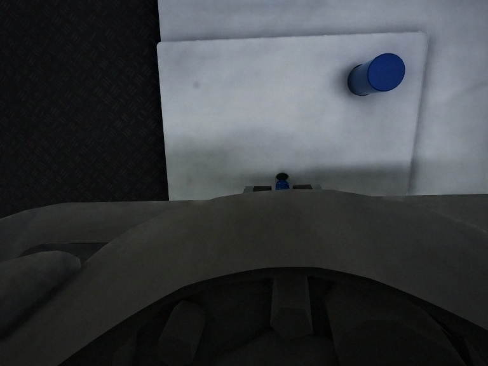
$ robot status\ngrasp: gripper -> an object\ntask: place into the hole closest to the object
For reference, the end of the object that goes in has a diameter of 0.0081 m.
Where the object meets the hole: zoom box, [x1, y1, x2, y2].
[240, 150, 340, 250]
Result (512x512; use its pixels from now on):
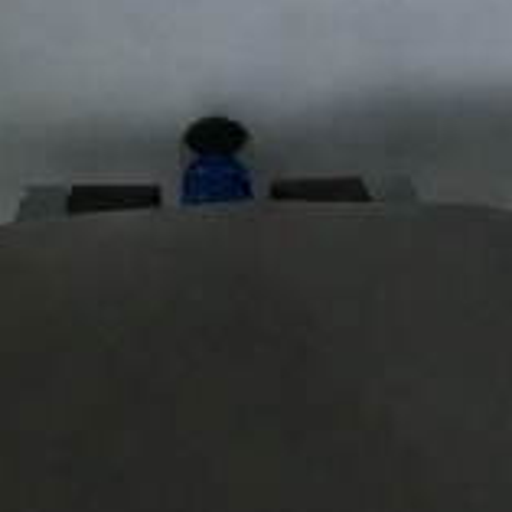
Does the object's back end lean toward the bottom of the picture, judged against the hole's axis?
Yes
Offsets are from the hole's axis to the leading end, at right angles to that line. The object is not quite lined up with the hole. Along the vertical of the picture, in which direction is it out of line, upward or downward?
Downward
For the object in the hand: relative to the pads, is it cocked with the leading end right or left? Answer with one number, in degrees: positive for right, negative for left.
1
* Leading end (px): (216, 183)
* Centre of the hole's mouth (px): (216, 152)
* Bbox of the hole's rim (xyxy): [180, 117, 252, 186]
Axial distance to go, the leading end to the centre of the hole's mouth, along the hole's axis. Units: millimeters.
Unclear from nearly end-on: about 5 to 24 mm. A look from the side would help.
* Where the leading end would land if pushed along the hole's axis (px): (215, 166)
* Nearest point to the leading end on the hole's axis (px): (216, 168)
